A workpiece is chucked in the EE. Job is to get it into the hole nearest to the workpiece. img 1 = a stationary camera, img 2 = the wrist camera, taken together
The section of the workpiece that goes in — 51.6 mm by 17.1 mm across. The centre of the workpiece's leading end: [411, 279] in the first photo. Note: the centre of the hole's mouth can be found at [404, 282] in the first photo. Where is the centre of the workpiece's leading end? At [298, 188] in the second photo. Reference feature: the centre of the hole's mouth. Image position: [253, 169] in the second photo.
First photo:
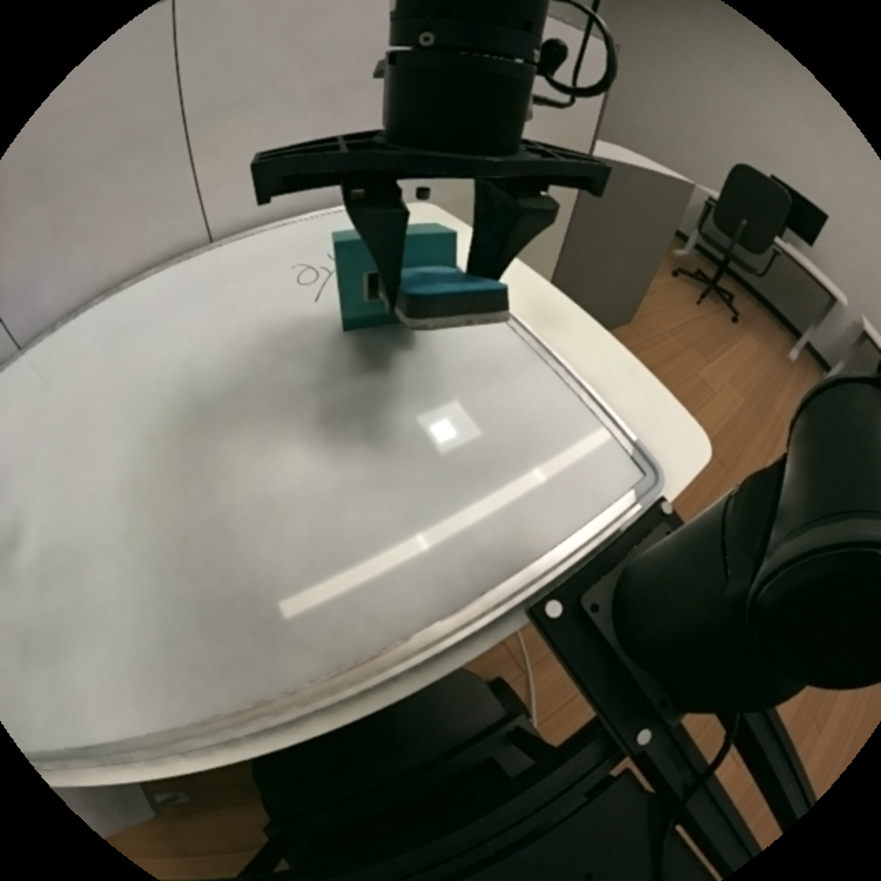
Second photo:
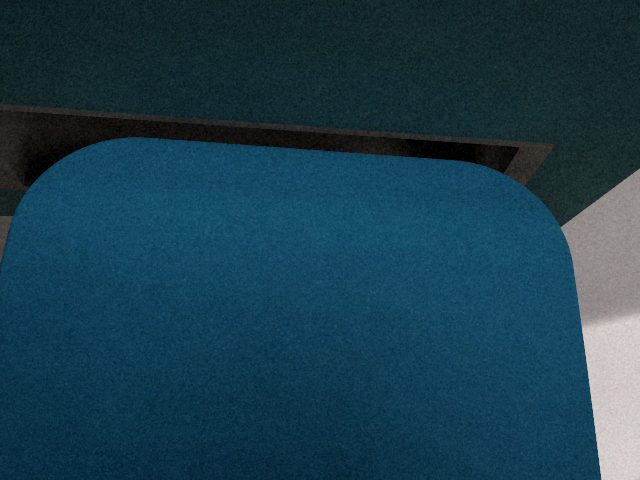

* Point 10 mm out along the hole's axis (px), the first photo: [407, 286]
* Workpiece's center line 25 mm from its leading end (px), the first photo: [420, 284]
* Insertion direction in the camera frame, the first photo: [-0.30, -0.64, 0.71]
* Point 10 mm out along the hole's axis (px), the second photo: [247, 259]
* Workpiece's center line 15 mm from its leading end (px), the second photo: [290, 325]
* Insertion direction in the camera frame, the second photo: [0.04, -0.95, 0.29]
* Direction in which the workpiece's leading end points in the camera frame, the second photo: [0.03, -0.90, 0.44]
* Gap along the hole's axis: 2.7 mm
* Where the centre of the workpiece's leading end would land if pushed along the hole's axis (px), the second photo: [299, 164]
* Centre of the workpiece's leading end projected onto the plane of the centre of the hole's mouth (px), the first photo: [410, 278]

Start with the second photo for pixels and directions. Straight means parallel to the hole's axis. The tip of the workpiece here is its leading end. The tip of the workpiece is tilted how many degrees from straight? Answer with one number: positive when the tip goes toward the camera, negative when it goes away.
-9°

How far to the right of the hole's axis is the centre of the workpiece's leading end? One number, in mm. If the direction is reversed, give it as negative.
4.8

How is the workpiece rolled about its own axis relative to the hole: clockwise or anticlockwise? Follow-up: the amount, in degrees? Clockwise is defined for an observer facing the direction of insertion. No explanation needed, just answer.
0°

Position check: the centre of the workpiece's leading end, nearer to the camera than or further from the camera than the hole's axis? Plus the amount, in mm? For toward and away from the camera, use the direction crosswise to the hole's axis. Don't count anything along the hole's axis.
2.3 mm nearer
